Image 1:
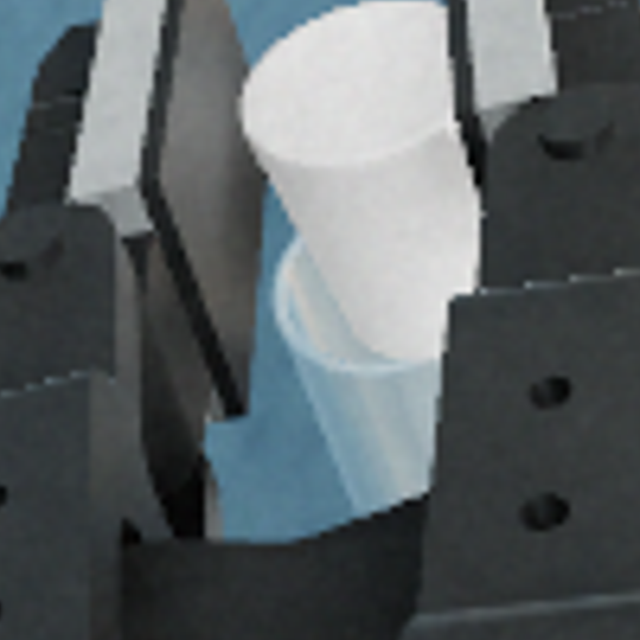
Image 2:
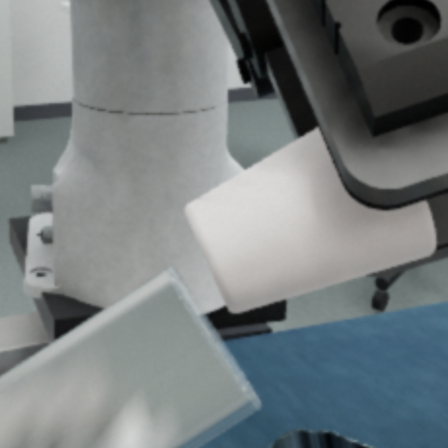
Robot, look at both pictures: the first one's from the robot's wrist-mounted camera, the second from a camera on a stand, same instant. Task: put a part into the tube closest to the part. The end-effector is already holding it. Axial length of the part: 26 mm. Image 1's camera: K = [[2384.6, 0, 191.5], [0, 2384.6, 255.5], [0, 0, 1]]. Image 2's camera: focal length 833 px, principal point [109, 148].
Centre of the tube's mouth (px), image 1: [382, 275]
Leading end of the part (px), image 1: [435, 303]
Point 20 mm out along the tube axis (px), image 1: [334, 135]
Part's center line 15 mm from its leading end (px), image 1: [394, 178]
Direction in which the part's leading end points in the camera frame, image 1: [0.29, 0.71, 0.64]
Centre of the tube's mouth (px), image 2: [216, 333]
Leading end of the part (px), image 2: [206, 260]
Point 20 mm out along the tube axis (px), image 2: [346, 250]
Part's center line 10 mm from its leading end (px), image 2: [278, 229]
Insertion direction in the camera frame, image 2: [-0.84, 0.54, 0.01]
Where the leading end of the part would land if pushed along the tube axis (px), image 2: [180, 277]
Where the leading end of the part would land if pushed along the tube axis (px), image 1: [443, 329]
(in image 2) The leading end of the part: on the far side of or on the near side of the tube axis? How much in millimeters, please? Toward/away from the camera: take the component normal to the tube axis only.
2.7 mm to the near side
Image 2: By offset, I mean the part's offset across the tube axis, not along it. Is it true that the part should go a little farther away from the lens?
Yes
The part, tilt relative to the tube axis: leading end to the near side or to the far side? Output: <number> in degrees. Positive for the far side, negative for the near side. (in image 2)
1.1
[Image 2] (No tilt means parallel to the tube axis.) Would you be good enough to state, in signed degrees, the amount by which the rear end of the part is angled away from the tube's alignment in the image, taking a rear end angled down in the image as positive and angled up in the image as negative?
+9.0°
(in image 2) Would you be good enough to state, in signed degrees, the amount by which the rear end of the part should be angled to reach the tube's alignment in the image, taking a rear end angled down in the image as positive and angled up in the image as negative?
-9.0°
